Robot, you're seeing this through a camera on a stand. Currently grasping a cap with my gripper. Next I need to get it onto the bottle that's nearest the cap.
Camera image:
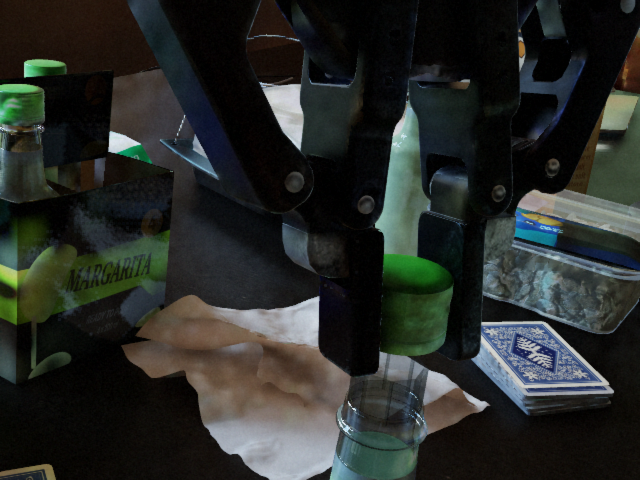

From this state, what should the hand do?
It's lined up and straight, so slide it straight on.

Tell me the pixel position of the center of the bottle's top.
(391, 364)

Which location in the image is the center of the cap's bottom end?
(396, 332)

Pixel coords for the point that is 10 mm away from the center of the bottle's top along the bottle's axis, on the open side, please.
(396, 331)

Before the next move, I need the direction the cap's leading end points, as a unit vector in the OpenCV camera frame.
[-0.10, 0.93, 0.36]

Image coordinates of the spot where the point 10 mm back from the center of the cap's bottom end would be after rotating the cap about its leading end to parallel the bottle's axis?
(402, 298)

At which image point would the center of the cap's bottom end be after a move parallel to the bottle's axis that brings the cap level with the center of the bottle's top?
(391, 364)

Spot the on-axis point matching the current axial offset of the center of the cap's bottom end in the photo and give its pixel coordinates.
(396, 332)
